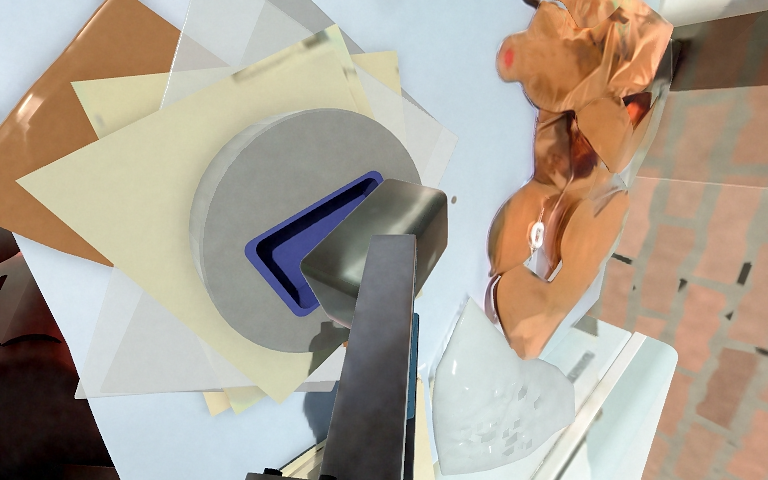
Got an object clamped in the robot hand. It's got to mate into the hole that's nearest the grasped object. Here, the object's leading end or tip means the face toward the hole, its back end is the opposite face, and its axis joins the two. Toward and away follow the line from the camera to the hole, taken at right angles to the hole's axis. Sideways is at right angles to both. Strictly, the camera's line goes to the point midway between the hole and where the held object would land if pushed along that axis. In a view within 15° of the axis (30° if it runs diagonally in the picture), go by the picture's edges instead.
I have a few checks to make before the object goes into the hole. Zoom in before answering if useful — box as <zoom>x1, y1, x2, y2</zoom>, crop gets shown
<zoom>230, 50, 530, 350</zoom>
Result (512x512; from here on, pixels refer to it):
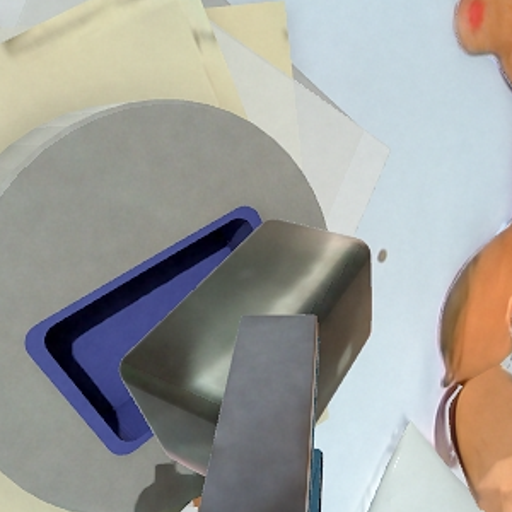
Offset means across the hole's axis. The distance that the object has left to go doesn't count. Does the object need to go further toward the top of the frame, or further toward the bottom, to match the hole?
Further toward the bottom
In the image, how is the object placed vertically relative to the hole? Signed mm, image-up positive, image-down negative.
+3.7 mm
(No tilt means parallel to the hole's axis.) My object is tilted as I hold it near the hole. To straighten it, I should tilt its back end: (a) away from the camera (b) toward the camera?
b
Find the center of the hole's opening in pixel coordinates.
(185, 324)
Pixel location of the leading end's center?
(213, 326)
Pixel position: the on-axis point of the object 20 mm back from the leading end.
(265, 346)
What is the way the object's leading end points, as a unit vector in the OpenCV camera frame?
[-0.85, -0.30, 0.44]
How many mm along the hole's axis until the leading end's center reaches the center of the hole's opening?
15.5 mm
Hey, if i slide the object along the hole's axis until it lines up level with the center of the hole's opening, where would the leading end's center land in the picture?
(189, 315)
